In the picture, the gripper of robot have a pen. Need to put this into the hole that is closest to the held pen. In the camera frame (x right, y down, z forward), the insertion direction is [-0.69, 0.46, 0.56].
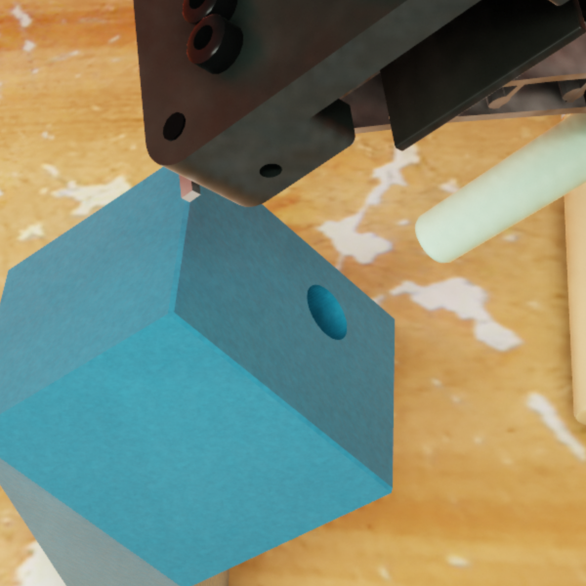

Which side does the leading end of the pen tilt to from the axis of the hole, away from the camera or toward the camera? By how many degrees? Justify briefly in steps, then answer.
If it were straight, the pen would be seen about 65° from end-on
It's seen about 62° from end-on
Its rear end leans 65 - 62 = 3° toward the camera, so its leading end points away from the camera
Final answer: 3 deg away
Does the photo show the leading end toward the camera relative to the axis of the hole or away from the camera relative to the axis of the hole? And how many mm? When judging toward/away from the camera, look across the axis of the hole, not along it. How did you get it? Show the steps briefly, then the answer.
Leading end at [430, 241], hole at [327, 312]
Gap along the axis ≈ 24.9 mm
Pushed straight in, it lands at [319, 304]
Its miss has a component of 2.7 px toward the camera
Scale that way ≈ 2.72 px/mm
Offset = 2.7 / 2.72 = 1.0 mm
Final answer: 1.0 mm toward
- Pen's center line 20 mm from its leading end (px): [523, 183]
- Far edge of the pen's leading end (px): [442, 235]
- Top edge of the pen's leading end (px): [416, 218]
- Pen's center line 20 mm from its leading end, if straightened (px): [528, 186]
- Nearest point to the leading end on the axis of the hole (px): [438, 249]
